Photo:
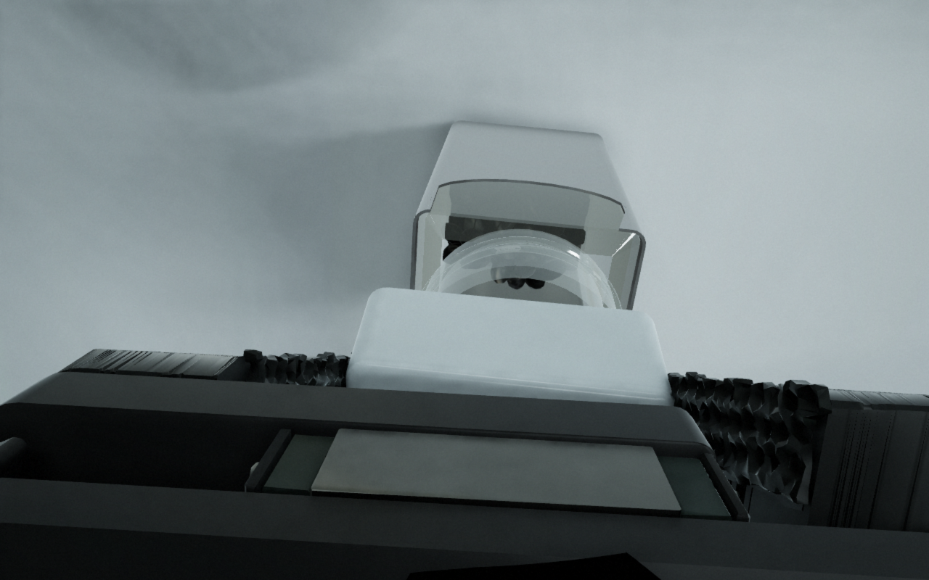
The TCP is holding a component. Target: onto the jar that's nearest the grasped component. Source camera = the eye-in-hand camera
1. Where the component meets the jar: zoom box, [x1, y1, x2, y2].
[270, 140, 710, 580]
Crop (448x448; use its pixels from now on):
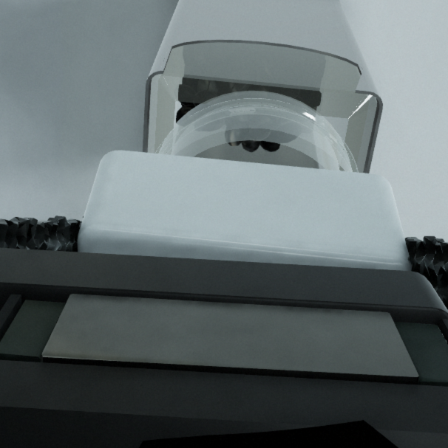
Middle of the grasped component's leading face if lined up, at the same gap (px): [251, 257]

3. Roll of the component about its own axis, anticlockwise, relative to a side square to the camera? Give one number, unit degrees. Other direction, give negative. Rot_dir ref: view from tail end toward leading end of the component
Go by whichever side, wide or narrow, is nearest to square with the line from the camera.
-4

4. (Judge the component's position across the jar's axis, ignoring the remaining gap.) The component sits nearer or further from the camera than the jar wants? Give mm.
Further, 3.1 mm.

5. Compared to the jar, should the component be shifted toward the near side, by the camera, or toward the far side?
Toward the near side, 3.1 mm.

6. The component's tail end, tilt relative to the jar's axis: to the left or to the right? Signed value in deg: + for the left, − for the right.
-1
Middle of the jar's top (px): [251, 228]
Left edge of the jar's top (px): [142, 223]
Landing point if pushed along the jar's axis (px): [234, 238]

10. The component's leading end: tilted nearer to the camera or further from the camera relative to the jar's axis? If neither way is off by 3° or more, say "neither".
Nearer

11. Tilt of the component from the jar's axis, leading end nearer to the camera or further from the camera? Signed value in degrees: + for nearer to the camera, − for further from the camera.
9

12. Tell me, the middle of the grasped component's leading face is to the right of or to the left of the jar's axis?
Left

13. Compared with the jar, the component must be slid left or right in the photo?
Right
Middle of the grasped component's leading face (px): [232, 267]
